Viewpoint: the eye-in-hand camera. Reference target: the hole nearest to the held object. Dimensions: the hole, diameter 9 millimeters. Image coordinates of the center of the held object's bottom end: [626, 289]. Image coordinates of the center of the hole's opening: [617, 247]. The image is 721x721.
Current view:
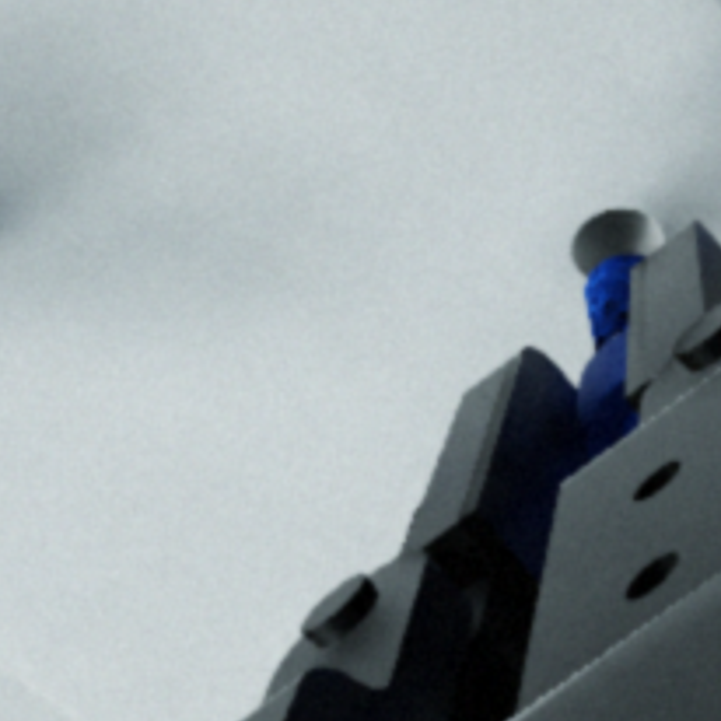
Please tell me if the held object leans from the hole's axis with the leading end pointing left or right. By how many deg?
0°
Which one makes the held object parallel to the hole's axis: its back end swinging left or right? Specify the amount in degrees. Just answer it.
0°
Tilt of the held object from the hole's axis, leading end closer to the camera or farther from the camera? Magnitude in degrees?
farther, 13°
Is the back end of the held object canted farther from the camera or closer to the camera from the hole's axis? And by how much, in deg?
closer, 13°
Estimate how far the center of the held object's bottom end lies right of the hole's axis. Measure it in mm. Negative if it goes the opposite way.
-0.2
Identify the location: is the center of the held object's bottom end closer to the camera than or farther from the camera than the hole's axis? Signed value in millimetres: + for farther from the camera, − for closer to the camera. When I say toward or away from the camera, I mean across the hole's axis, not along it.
0.4
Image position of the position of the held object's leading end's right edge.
[668, 278]
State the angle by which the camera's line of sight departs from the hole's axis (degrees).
37°
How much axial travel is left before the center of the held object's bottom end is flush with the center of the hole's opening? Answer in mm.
6.4 mm
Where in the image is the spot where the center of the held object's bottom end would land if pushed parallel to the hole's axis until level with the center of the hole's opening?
[616, 250]
